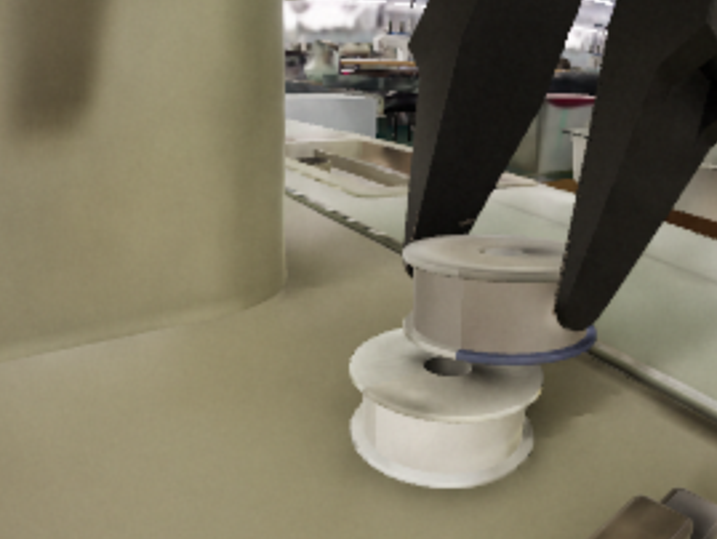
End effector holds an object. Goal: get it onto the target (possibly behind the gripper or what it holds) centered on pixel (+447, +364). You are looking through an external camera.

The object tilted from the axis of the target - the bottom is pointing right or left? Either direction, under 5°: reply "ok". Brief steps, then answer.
Bottom at (499, 330)
10 mm back along its center line: (503, 256)
If it were straight, that would be at (507, 258)
The difference has a component of 4.2 px left
At about 7.85 px/mm, that's 4.2 / 7.85 = 0.5 mm
Its upper end leans asin(0.5 / 10) = 3° that way, so its bottom points right
Answer: ok
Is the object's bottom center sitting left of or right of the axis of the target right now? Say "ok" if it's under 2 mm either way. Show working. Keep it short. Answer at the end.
Bottom at (499, 330), target at (447, 364)
Gap along the axis ≈ 4.3 mm
Pushed straight on, it lands at (496, 359)
Its miss has a component of 48.1 px right
Scale that way ≈ 7.5 px/mm
Offset = 48.1 / 7.5 = 6.4 mm
Answer: Right
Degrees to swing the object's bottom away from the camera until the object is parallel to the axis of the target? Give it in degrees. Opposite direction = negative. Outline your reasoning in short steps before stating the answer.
If it were straight, the object would be seen about 66° from end-on
It's seen about 72° from end-on
Its upper end leans 72 - 66 = 6° farther from the camera, so its bottom points closer to the camera
Answer: 6
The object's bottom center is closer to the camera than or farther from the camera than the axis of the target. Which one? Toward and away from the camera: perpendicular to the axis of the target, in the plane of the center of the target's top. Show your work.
Bottom at (499, 330), target at (447, 364)
Gap along the axis ≈ 4.3 mm
Pushed straight on, it lands at (496, 359)
Its miss has a component of 8.6 px farther from the camera
Scale that way ≈ 3.39 px/mm
Offset = 8.6 / 3.39 = 2.5 mm
Answer: Farther
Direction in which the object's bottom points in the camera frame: [-0.03, 0.95, 0.30]
